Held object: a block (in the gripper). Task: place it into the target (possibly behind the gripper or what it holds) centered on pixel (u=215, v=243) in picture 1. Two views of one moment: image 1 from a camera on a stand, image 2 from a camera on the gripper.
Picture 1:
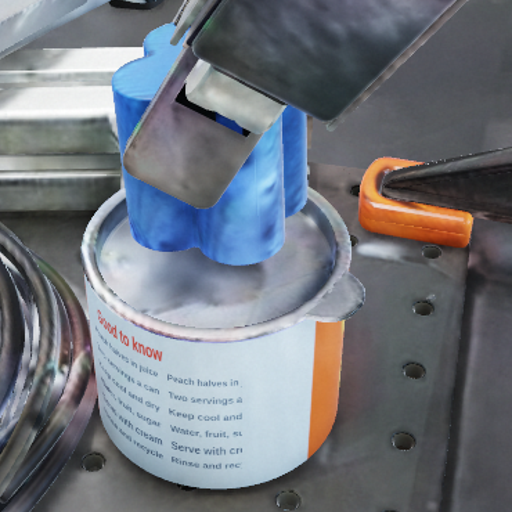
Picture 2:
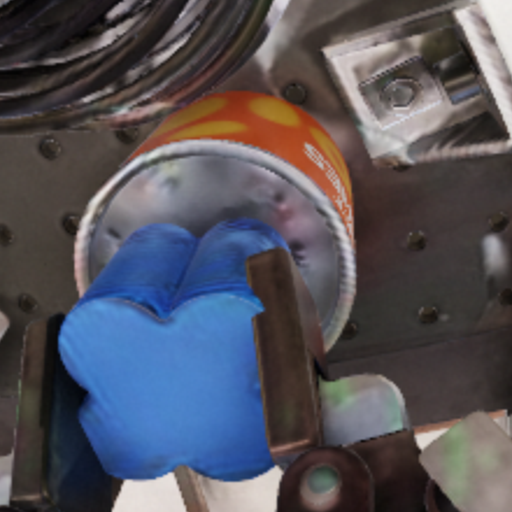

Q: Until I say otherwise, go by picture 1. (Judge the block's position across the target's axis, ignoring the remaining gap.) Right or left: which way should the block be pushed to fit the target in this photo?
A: It should be pushed to the left.
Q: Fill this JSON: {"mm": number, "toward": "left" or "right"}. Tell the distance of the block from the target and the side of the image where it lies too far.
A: {"mm": 1, "toward": "right"}
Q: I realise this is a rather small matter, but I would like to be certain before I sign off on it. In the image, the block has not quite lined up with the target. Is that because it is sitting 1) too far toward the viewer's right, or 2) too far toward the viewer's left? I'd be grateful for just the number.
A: 1
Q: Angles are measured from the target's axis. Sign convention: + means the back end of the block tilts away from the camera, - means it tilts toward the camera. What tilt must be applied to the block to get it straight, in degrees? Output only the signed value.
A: -3
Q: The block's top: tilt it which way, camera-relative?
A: Toward the camera.
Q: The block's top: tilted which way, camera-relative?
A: Away from the camera.
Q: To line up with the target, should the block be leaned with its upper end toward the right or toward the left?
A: Its upper end should be leaned toward the right.
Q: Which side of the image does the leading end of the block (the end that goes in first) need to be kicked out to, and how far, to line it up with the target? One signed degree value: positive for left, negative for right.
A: 4°
